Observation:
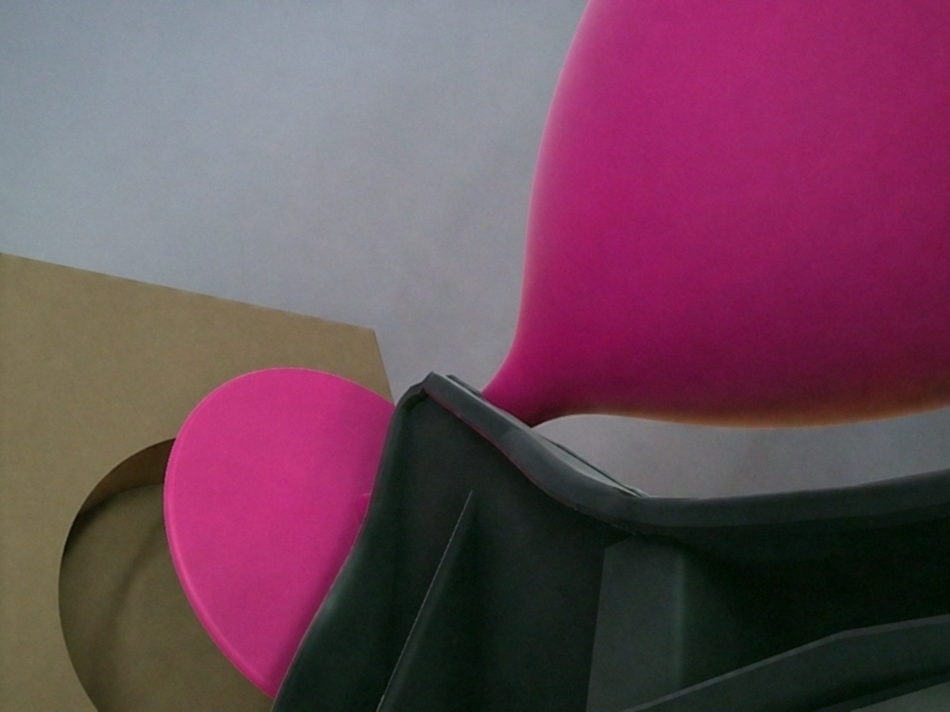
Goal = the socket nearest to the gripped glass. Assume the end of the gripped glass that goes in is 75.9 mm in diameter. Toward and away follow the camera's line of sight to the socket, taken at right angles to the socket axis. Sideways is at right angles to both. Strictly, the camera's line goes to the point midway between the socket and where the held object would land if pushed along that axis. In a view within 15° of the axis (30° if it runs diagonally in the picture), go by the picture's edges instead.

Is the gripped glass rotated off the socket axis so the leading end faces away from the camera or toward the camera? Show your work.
Leading end at (350, 535)
50 mm back along its center line: (523, 393)
If it were straight, that would be at (516, 399)
The difference has a component of 10.1 px away from the camera
At about 3.45 px/mm, that's 10.1 / 3.45 = 2.9 mm
Its tail end leans asin(2.9 / 50) = 3° that way, so its leading end points toward the camera
Final answer: toward
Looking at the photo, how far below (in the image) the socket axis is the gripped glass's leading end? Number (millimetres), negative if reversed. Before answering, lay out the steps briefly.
Leading end at (350, 535), socket at (252, 593)
Gap along the axis ≈ 37.2 mm
Pushed straight in, it lands at (259, 610)
Its miss has a component of 17.1 px down in the image
Scale that way ≈ 4.6 px/mm
Offset = 17.1 / 4.6 = 3.7 mm
Final answer: 3.7
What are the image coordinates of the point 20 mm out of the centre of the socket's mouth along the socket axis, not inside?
(297, 554)
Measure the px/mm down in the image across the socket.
4.6
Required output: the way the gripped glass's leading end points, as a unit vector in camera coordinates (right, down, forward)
[-0.64, 0.57, 0.52]
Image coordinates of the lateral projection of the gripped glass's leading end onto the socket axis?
(341, 517)
